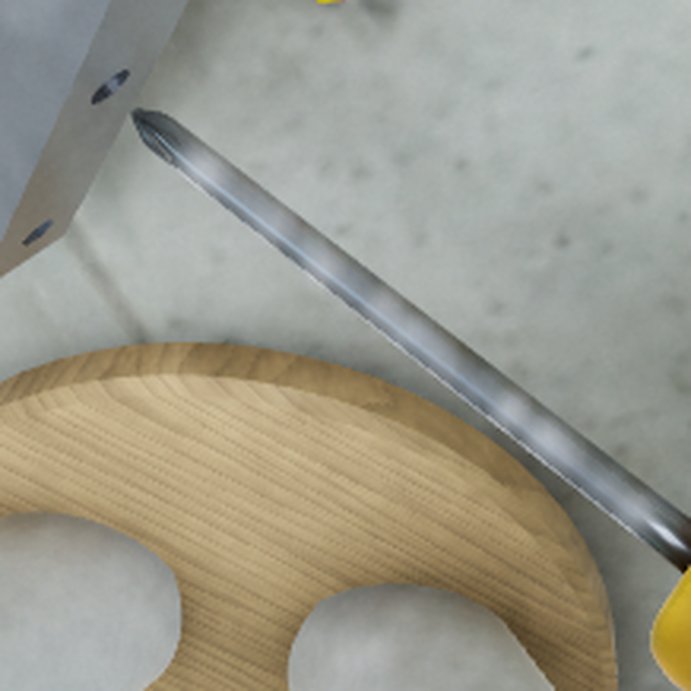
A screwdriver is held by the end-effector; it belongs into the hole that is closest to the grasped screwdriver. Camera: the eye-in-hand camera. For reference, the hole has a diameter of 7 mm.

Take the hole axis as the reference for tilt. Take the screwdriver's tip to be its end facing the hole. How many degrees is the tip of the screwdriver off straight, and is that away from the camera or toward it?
22.2°, away from the camera

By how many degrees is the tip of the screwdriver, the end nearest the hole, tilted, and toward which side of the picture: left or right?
7.9° to the left

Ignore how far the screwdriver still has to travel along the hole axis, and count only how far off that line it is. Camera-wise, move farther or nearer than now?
Nearer

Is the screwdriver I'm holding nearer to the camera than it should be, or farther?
It's farther than it should be.

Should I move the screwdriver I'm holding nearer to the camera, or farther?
I should move it nearer.
